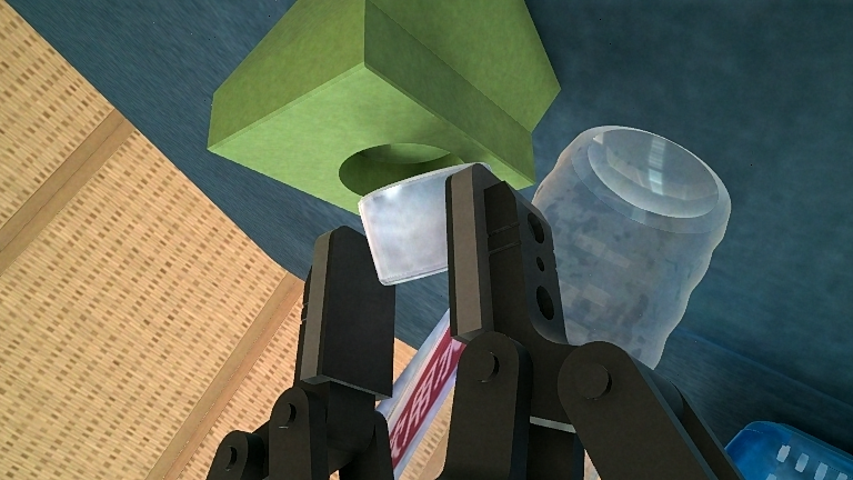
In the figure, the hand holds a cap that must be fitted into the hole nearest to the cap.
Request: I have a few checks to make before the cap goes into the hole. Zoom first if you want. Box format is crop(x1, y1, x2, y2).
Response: crop(250, 0, 600, 350)
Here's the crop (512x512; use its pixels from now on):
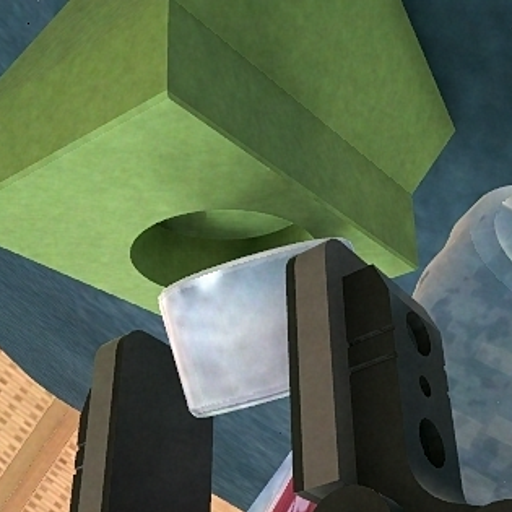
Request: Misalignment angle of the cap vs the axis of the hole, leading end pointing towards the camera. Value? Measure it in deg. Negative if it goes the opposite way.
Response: 20
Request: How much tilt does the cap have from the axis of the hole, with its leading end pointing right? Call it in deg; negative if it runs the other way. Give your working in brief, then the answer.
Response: Leading end at (253, 265)
20 mm back along its center line: (286, 382)
If it were straight, that would be at (255, 380)
The difference has a component of 32.7 px right
At about 6.24 px/mm, that's 32.7 / 6.24 = 5.2 mm
Its back end leans asin(5.2 / 20) = 15° that way, so its leading end points left
Answer: -15
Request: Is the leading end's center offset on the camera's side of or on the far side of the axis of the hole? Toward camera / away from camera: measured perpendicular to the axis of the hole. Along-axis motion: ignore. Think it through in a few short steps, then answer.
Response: Leading end at (253, 265), hole at (224, 257)
Gap along the axis ≈ 8.7 mm
Pushed straight in, it lands at (251, 219)
Its miss has a component of 37.9 px towards the camera
Scale that way ≈ 2.73 px/mm
Offset = 37.9 / 2.73 = 13.9 mm
Answer: Camera's side
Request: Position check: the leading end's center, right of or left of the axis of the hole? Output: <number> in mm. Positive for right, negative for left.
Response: 4.8
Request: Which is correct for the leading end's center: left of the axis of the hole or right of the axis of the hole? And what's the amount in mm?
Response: 4.8 mm right
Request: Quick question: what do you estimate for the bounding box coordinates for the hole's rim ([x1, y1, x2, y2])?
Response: [129, 209, 318, 296]
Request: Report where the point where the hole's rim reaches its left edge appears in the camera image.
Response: (130, 258)
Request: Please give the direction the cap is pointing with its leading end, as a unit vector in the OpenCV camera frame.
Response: [-0.28, -0.96, 0.02]
